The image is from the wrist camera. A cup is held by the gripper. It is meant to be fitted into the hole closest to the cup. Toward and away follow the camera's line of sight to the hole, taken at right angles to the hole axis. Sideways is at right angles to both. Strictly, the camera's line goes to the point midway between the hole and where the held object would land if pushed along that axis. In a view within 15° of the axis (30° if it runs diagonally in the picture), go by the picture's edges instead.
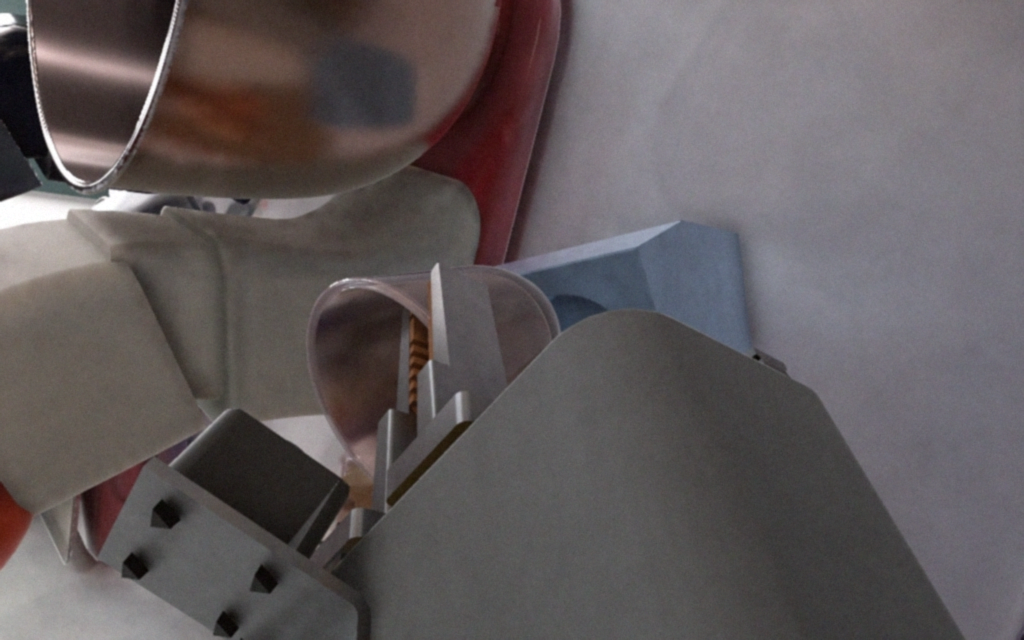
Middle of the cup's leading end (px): [515, 324]
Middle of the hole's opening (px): [577, 362]
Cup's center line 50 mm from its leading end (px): [416, 382]
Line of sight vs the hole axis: 40.5°
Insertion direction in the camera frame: [0.59, -0.35, 0.73]
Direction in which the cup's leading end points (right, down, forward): [0.60, -0.34, 0.73]
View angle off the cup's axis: 43.3°
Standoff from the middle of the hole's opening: 22 mm
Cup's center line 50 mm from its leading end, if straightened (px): [417, 383]
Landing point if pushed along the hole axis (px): [549, 304]
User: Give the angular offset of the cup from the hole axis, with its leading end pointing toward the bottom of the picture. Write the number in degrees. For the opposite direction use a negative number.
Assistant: 0.5
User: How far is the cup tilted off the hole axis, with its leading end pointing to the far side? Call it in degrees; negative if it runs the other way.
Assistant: -0.1
